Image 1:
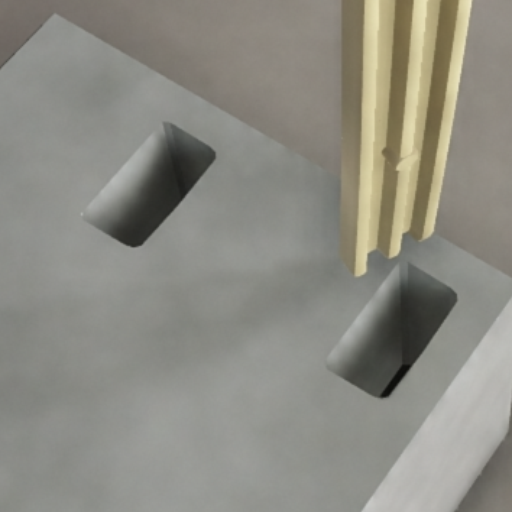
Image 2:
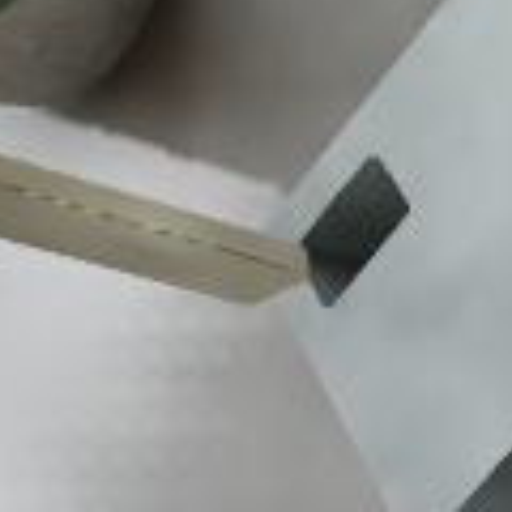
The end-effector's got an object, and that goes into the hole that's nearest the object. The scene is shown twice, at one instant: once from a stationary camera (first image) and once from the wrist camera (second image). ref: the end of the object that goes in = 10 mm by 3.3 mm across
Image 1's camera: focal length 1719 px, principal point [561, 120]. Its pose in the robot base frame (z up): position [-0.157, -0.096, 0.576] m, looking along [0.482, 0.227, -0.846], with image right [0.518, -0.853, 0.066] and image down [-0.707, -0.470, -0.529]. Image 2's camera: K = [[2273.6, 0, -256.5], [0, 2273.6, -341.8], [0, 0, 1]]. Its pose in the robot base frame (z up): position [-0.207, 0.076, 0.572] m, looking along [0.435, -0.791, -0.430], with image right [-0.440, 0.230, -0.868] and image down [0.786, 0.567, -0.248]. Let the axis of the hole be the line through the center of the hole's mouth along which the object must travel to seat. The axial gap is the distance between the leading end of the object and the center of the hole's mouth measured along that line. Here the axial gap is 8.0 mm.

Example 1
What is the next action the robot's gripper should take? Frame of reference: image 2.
Tilt the object's rear end 5° down in the image and 3° toward the camera, pivoting on its leading end. Turn it 24° counterclockwise, as seen from its rear end. Move the object 0.54 cm up in the image. Then guide it straight in.
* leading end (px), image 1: [386, 247]
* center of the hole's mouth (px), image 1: [393, 329]
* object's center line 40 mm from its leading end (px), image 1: [407, 51]
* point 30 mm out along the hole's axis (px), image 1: [387, 184]
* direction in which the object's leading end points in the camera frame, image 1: [-0.13, 0.46, 0.88]
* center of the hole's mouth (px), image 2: [350, 230]
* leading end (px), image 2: [278, 276]
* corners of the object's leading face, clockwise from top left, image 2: [243, 276], [310, 244], [314, 277], [246, 307]
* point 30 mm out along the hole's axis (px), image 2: [98, 183]
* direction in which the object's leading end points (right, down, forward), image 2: [0.87, 0.33, 0.36]
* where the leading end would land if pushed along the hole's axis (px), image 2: [342, 287]
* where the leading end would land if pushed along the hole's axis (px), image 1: [388, 282]
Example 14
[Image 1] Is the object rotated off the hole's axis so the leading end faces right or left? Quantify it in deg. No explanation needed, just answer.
left, 3°
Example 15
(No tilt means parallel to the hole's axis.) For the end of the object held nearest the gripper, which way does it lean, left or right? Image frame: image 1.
right
